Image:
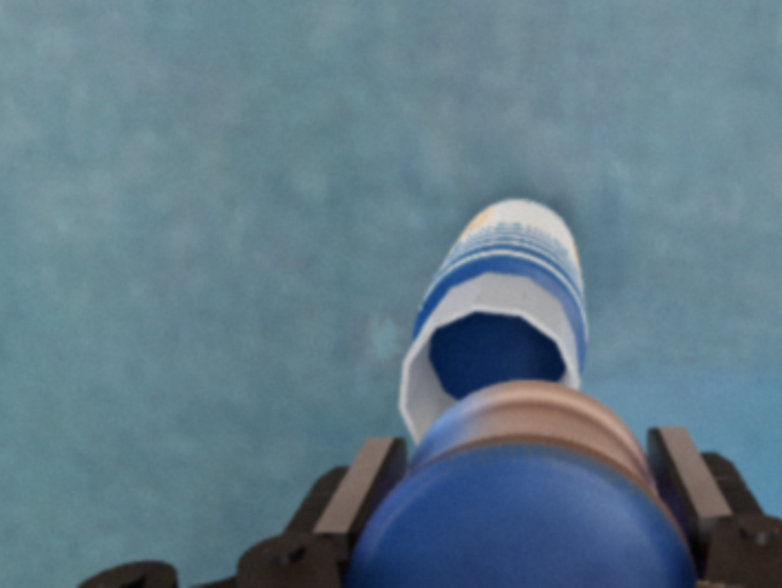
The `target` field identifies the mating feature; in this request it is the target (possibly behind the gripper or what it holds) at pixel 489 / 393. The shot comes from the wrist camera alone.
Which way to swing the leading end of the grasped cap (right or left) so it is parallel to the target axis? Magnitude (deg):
left, 1°
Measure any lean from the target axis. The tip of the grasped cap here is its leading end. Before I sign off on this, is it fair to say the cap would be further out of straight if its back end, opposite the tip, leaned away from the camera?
No
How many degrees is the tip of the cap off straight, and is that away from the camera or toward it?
5°, away from the camera
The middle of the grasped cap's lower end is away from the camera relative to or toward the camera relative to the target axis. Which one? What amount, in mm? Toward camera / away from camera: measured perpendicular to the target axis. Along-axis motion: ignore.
away, 8 mm
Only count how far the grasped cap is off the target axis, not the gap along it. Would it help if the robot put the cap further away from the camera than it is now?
No
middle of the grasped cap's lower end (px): [529, 509]
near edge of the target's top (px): [500, 304]
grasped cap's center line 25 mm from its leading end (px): [524, 580]
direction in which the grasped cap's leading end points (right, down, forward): [0.00, 0.02, 1.00]
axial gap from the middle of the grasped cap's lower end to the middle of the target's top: 33 mm
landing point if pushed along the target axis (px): [532, 434]
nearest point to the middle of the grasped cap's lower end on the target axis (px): [475, 459]
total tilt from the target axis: 5°
